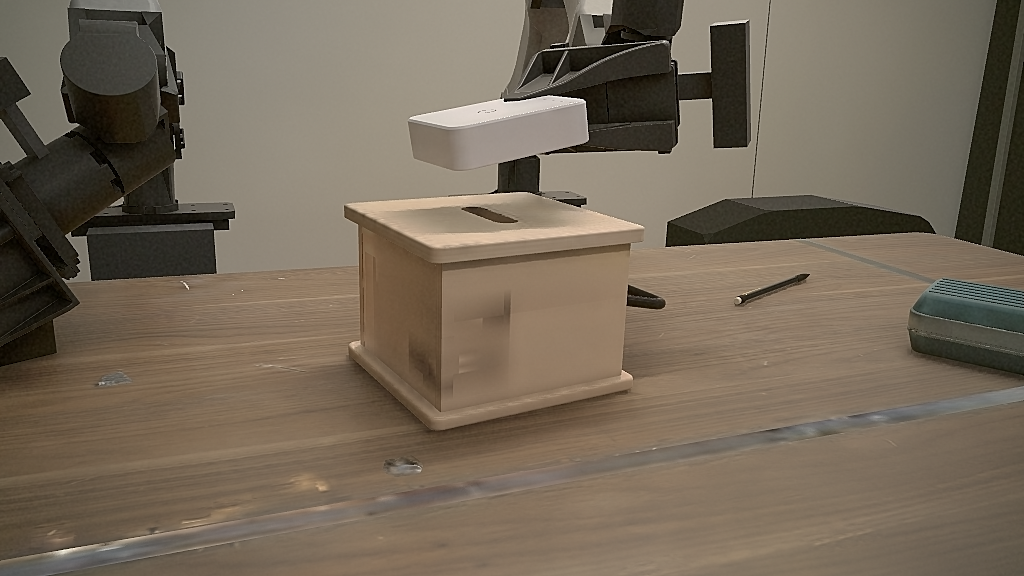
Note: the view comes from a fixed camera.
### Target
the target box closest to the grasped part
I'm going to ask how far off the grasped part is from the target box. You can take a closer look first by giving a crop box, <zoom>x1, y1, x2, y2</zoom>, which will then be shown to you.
<zoom>180, 0, 750, 570</zoom>
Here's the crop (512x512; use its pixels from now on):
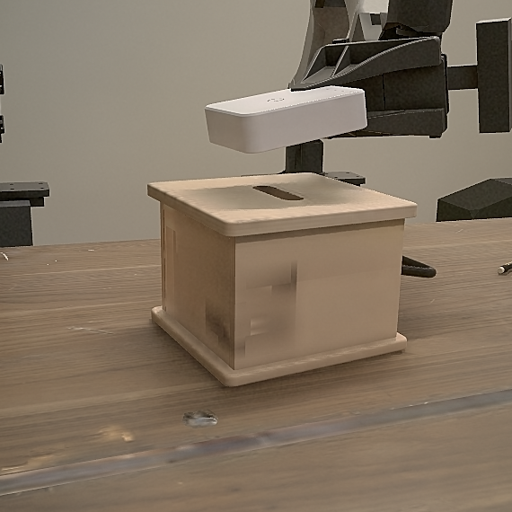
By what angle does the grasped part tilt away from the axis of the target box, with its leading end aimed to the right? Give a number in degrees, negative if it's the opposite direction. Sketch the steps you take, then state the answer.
Leading end at (287, 135)
20 mm back along its center line: (284, 108)
If it were straight, that would be at (288, 107)
The difference has a component of 4.0 px to the left
At about 1.37 px/mm, that's 4.0 / 1.37 = 2.9 mm
Its upper end leans asin(2.9 / 20) = 8° that way, so its leading end points to the right
Answer: 8
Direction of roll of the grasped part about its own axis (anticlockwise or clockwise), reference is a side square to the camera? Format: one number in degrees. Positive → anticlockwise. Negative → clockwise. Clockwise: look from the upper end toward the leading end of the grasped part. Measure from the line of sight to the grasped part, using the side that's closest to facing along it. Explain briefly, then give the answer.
Across its leading end, its midline runs from (226, 149) to (343, 122)
Square to the camera, that would run from (220, 143) to (354, 127)
So it's rolled about 28° anticlockwise
Answer: 28
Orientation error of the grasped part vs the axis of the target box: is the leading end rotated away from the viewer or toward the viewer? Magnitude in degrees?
5 degrees away
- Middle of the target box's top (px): (277, 192)
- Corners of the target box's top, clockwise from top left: (144, 182), (311, 171), (421, 204), (227, 222)
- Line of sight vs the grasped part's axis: 79 degrees
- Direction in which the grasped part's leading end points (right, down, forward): [0.12, 0.93, 0.35]
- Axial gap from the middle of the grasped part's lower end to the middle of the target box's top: 41.0 mm
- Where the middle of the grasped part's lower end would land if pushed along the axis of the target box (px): (286, 190)
